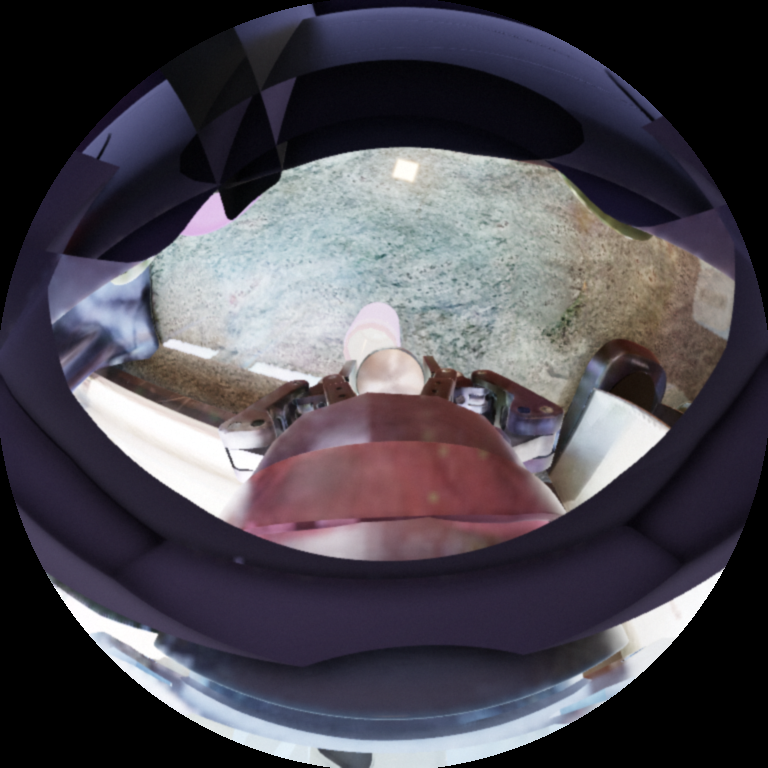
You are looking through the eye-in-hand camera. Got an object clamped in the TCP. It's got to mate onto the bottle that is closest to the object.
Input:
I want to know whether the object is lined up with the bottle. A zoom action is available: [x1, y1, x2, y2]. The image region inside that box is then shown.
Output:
[330, 310, 490, 470]
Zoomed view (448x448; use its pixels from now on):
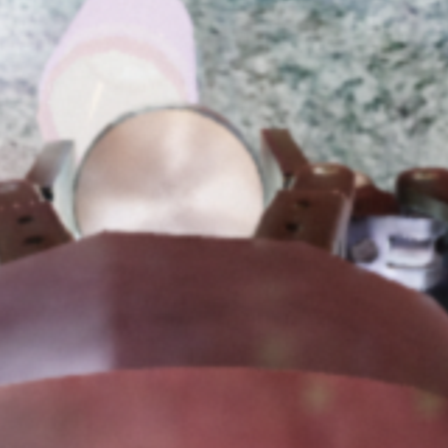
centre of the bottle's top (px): (112, 119)
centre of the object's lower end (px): (170, 192)
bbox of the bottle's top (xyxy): [38, 46, 188, 188]
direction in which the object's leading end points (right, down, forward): [0.04, -0.21, 0.98]
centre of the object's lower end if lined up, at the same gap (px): (108, 138)
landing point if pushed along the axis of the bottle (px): (170, 170)

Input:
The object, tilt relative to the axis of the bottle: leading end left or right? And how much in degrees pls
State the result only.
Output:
right, 2°

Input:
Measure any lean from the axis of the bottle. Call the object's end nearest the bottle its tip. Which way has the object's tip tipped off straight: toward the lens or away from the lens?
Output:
Away from the lens, by 14°.

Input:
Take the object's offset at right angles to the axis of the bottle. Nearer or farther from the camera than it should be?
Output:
farther

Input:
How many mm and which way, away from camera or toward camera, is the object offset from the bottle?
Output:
11.8 mm away from the camera.

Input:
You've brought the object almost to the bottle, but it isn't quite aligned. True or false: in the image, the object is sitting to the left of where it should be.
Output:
False
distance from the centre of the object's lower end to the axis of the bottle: 20.1 mm
